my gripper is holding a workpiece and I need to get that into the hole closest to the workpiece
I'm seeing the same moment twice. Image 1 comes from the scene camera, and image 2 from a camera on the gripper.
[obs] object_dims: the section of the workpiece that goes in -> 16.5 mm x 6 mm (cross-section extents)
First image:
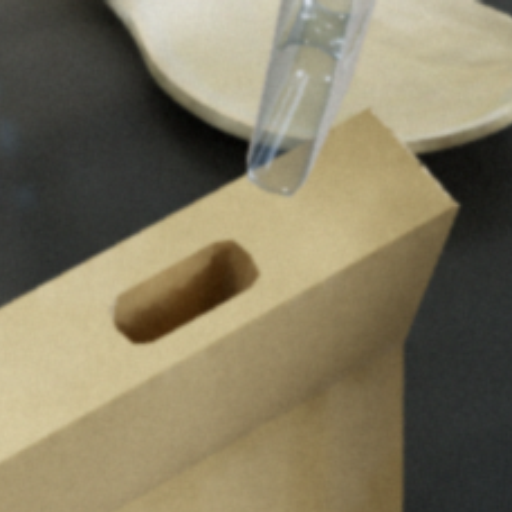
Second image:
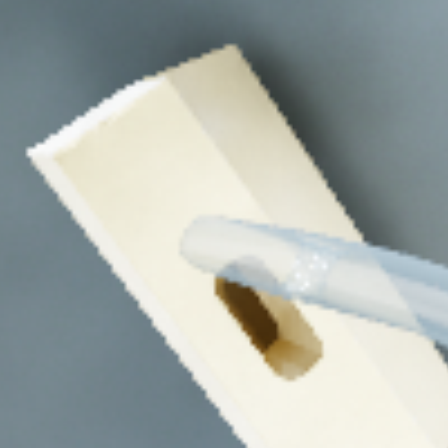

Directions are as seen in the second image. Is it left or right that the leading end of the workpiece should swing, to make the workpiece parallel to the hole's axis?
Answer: Right
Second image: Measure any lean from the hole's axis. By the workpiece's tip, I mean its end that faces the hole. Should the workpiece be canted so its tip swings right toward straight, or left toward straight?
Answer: Right
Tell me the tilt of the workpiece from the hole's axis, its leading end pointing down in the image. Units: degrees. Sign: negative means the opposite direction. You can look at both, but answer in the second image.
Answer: -1
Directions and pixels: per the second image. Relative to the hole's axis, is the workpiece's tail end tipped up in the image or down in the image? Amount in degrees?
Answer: Down, 1°
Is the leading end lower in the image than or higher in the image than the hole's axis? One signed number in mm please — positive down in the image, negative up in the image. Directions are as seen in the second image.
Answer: -8.8
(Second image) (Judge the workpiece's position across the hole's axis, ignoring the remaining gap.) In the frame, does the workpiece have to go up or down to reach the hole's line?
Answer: It has to go down in the frame.
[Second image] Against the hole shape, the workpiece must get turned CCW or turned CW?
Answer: CW
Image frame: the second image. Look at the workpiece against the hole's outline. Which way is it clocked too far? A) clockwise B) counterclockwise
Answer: B
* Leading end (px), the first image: (296, 131)
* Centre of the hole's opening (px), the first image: (184, 291)
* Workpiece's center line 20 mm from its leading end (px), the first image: (324, 26)
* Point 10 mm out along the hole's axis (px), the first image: (193, 241)
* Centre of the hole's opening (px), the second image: (269, 317)
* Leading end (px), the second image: (244, 256)
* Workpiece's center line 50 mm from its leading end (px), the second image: (423, 294)
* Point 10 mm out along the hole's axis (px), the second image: (286, 324)
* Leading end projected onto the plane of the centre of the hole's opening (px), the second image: (213, 247)
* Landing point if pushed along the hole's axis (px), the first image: (268, 241)
